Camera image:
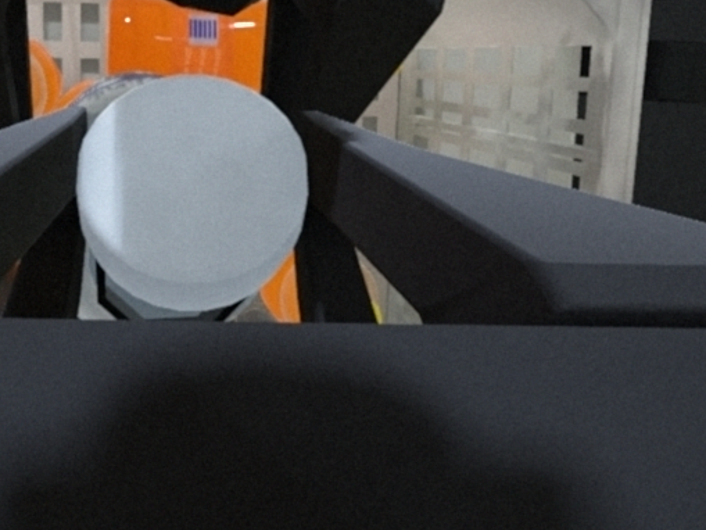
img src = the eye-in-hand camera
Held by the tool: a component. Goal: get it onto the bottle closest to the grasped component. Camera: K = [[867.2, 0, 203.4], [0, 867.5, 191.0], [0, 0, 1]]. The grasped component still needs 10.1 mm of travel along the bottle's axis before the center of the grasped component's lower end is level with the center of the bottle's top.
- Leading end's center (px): (191, 208)
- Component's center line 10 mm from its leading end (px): (192, 176)
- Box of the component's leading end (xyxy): [83, 114, 298, 312]
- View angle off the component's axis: 24 deg
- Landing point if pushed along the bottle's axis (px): (183, 196)
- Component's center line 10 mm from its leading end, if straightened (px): (199, 221)

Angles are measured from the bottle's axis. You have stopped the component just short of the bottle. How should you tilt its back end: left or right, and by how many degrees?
Right, 4°

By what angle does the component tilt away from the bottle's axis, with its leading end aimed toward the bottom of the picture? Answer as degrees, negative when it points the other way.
34

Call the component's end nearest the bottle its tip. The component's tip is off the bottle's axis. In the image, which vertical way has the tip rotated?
Down

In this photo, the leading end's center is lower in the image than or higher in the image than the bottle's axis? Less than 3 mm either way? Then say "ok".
Higher

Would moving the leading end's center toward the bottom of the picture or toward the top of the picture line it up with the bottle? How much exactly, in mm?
Down, 11 mm

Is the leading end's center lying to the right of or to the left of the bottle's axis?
Right

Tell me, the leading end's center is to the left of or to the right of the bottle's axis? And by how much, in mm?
Right, 2 mm
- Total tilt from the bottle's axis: 35 deg
